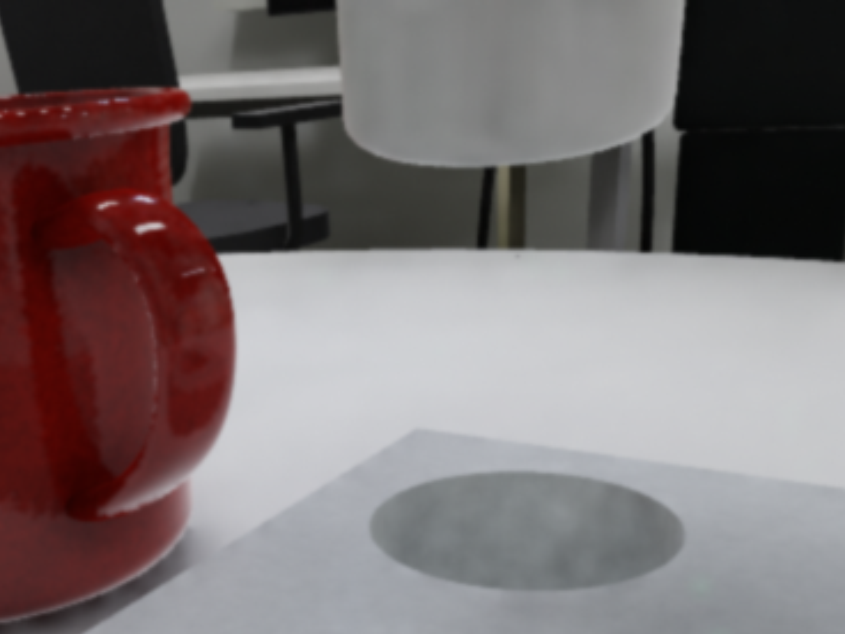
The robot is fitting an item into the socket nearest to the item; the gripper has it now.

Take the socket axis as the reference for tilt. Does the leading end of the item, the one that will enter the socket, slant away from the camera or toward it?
away
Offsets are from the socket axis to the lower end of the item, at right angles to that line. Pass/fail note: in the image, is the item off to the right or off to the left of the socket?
Off to the left
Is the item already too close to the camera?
No
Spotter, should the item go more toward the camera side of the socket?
Yes
